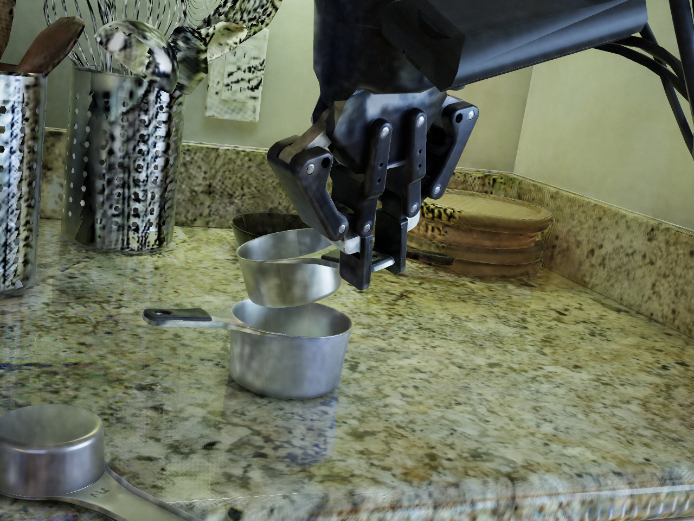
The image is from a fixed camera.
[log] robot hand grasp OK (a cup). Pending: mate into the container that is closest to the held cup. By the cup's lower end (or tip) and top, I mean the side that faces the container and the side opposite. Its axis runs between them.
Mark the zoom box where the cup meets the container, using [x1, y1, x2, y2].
[170, 160, 420, 410]
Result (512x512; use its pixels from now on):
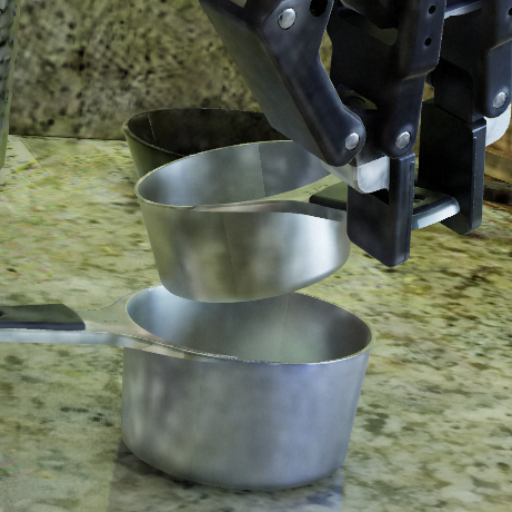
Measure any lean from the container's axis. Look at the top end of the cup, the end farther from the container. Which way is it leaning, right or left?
Left
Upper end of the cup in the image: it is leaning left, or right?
left
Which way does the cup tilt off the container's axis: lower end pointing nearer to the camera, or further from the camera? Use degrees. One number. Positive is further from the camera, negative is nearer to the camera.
4
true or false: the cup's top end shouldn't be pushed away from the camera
false
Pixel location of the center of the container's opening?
[249, 319]
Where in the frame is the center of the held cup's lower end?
[256, 269]
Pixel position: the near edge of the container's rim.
[244, 359]
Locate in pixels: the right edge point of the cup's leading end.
[350, 256]
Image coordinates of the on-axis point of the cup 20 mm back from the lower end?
[247, 213]
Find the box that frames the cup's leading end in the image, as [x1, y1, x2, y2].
[162, 237, 349, 304]
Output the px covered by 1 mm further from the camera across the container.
0.9
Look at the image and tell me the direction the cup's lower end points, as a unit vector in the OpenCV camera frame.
[0.14, 0.95, 0.30]
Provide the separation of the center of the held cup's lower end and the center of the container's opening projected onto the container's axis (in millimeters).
18.2
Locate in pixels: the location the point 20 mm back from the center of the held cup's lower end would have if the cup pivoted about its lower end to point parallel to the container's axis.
[264, 212]
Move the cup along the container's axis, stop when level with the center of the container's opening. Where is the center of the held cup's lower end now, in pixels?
[249, 320]
